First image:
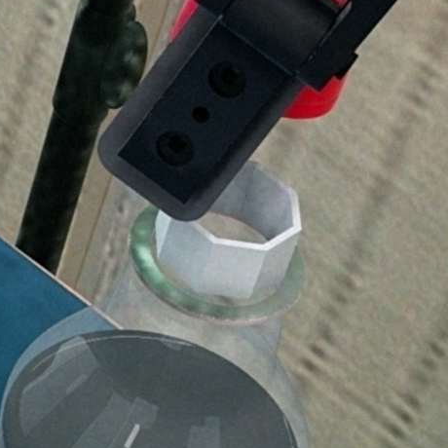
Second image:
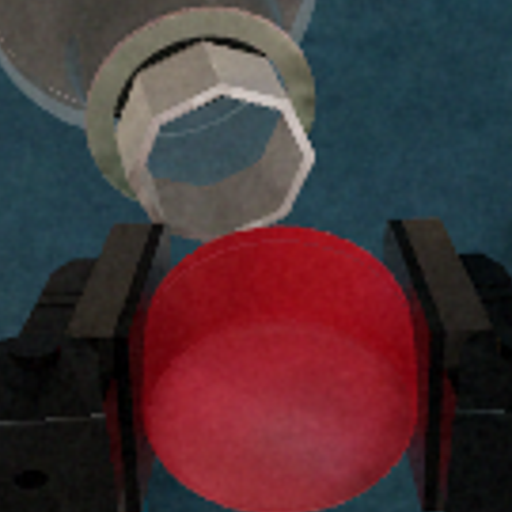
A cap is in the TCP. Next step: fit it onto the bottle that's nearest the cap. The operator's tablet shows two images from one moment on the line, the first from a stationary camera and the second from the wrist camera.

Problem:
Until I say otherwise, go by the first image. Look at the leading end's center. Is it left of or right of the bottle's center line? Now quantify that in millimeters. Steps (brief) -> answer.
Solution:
Leading end at [252, 69], bottle at [236, 201]
Gap along the axis ≈ 29.1 mm
Pushed straight on, it lands at [211, 192]
Its miss has a component of 26.7 px left
Scale that way ≈ 5.59 px/mm
Offset = 26.7 / 5.59 = 4.8 mm
Answer: Left, 4.8 mm
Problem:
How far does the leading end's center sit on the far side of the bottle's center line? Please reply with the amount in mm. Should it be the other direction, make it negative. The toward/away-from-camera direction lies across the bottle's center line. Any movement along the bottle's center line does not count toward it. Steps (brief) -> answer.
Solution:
The first image: leading end at [252, 69], bottle at [236, 201]
The second image: leading end at [278, 336], bottle at [222, 167]
Let g be the gap along the axis, d the offset away from the first image's camera, and s the offset to the right in the first image
s ≈ -4.8 mm
In the first image it looks 22.4 mm out along the axis: 0.76 g + 0.65 d = 22.4
In the second image it looks -1.1 mm across the axis (right is positive): -0.98 d + 0.17 s = -1.1
Solving: g = 29.2 mm, d = 0.3 mm
Answer: 0.3
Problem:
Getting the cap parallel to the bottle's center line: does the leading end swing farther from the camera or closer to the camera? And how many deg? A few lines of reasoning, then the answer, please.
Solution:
If it were straight, the cap would be seen about 52° from end-on
It's seen about 66° from end-on
Its back end leans 66 - 52 = 14° farther from the camera, so its leading end points closer to the camera
Answer: Farther, 14°
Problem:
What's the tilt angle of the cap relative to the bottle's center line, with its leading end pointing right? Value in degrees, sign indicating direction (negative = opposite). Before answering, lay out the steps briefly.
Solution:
Leading end at [252, 69]
10 mm back along its center line: [274, 21]
If it were straight, that would be at [267, 25]
The difference has a component of 5.0 px right
At about 5.88 px/mm, that's 5.0 / 5.88 = 0.9 mm
Its back end leans asin(0.9 / 10) = 5° that way, so its leading end points left
Answer: -5
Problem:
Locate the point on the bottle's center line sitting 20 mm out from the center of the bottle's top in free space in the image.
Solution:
[265, 118]
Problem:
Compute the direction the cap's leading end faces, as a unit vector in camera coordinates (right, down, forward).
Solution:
[-0.35, 0.81, 0.46]
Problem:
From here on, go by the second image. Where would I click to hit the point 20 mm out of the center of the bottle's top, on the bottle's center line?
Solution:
[257, 257]
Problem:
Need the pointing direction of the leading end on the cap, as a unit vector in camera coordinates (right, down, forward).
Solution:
[-0.01, -0.48, 0.88]
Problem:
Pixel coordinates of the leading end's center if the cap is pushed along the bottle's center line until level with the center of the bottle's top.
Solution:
[225, 197]
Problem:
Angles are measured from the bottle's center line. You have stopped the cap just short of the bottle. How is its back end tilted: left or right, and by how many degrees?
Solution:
Left, 12°
